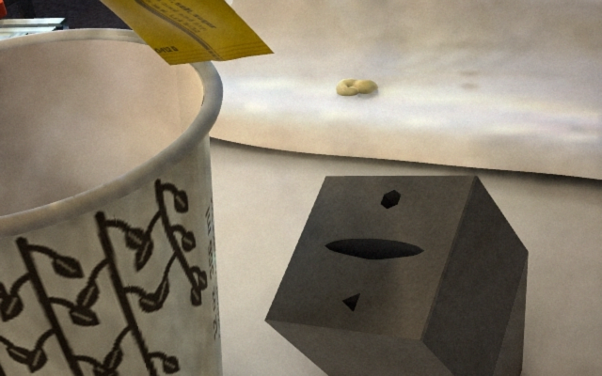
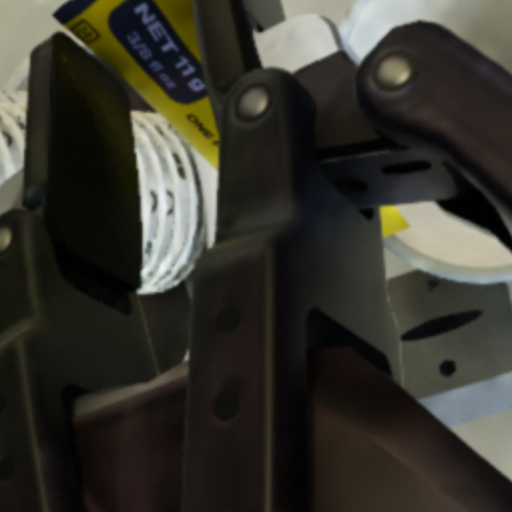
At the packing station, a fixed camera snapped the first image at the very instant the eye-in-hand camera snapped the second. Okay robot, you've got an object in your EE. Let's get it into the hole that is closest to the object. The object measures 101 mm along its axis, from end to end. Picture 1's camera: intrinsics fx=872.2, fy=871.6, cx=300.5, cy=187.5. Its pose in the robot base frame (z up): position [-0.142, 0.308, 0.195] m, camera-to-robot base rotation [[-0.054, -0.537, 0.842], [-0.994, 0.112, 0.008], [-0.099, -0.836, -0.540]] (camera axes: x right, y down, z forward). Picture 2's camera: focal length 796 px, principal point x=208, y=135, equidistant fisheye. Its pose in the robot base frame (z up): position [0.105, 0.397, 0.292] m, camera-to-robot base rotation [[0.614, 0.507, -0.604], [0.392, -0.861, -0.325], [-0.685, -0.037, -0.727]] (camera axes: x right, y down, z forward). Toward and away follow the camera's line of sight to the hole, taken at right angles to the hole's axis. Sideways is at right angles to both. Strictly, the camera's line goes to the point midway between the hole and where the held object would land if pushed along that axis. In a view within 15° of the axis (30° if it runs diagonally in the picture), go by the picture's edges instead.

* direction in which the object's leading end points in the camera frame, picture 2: [0.56, 0.58, 0.60]

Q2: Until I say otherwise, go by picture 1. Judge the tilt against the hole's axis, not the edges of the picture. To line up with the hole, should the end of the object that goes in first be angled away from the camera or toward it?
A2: toward

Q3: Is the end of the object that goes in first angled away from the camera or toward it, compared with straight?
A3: away
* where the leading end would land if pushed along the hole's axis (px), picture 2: x=444, y=334
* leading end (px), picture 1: x=219, y=60
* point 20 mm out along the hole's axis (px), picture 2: x=418, y=303
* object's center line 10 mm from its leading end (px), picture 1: x=188, y=30
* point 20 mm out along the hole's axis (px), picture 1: x=332, y=205
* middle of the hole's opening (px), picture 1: x=371, y=248
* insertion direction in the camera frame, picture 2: [0.55, 0.52, 0.65]
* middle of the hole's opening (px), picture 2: x=439, y=325
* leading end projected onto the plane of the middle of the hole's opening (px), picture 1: x=373, y=236
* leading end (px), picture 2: x=358, y=246
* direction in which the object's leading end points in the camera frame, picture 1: [0.54, 0.50, 0.68]

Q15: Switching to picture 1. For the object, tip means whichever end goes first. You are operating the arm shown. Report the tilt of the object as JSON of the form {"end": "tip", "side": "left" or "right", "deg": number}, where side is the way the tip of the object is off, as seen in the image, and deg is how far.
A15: {"end": "tip", "side": "right", "deg": 3}

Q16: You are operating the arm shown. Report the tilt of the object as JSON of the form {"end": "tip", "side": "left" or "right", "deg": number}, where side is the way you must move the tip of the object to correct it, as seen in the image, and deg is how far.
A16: {"end": "tip", "side": "left", "deg": 3}

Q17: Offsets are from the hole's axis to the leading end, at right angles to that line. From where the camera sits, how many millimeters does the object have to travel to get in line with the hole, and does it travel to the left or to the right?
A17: 2 mm, to the left

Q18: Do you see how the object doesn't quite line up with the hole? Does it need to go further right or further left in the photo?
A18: It needs to go further left.

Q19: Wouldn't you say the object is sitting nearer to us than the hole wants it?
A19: No

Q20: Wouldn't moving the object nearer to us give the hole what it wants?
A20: Yes

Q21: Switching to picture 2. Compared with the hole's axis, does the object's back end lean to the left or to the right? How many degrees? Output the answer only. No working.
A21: 1° left

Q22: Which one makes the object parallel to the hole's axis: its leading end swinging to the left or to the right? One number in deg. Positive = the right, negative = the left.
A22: -1
